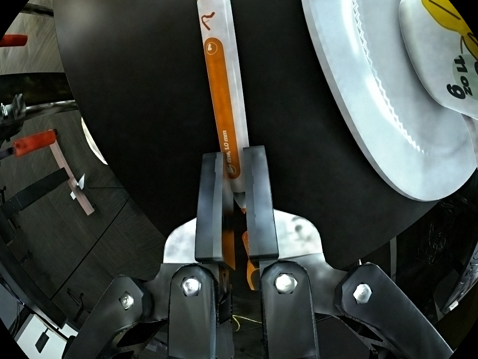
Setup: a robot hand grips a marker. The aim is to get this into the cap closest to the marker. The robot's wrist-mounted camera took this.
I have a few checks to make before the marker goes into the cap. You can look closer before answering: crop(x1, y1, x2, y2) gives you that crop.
crop(170, 150, 290, 270)
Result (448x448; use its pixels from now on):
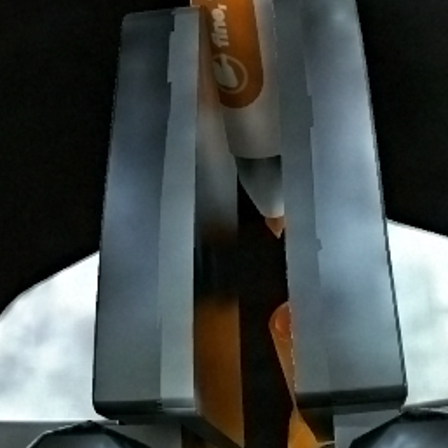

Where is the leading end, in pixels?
(278, 238)

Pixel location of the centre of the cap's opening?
(304, 316)

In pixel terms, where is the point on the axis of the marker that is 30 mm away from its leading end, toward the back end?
(245, 14)

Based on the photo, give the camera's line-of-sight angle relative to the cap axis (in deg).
52°

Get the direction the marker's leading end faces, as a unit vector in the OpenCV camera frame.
[0.13, 0.84, 0.52]

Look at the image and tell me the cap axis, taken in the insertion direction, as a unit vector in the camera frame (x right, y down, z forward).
[0.24, 0.90, 0.35]

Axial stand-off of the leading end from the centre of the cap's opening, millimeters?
16.0 mm

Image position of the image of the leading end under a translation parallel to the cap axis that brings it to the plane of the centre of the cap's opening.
(306, 336)

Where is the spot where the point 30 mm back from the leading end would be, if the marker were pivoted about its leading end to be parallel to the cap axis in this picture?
(213, 3)

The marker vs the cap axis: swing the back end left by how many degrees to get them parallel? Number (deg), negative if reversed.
5

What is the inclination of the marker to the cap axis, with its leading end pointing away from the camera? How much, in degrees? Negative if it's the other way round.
11

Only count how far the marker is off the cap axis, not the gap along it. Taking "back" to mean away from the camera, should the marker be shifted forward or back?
back

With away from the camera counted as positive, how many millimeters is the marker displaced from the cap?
-4.2 mm
